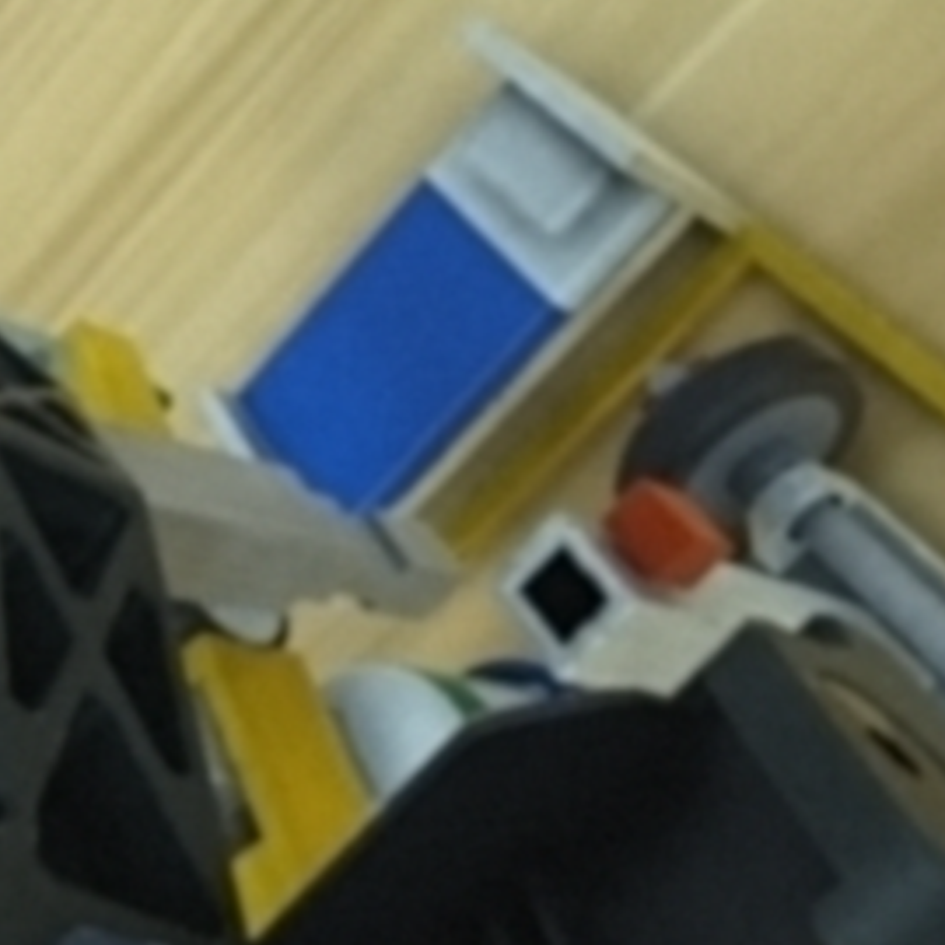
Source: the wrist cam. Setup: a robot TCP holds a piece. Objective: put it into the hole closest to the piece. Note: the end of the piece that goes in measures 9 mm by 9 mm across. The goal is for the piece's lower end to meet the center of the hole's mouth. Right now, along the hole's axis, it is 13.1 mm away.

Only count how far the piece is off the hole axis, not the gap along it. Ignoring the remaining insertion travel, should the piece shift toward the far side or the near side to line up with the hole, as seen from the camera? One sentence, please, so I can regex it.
It should shift toward the near side.

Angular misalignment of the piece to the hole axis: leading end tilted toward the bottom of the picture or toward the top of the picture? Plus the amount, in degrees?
Up, 1 degree

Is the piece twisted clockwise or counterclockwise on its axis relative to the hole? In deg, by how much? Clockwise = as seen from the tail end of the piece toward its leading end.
0 degrees

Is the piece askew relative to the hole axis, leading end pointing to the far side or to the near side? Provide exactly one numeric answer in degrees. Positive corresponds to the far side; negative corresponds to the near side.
0

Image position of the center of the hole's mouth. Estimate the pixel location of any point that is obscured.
(557, 593)

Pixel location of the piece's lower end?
(440, 575)

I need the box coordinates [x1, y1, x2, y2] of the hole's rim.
[506, 535, 611, 653]

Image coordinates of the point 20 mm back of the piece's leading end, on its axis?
(343, 553)

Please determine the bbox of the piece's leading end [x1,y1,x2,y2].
[406, 534, 475, 616]

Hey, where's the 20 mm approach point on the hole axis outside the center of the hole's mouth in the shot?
(469, 570)

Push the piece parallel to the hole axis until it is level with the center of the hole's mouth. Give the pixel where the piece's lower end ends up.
(496, 589)

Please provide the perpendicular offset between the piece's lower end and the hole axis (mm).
9 mm
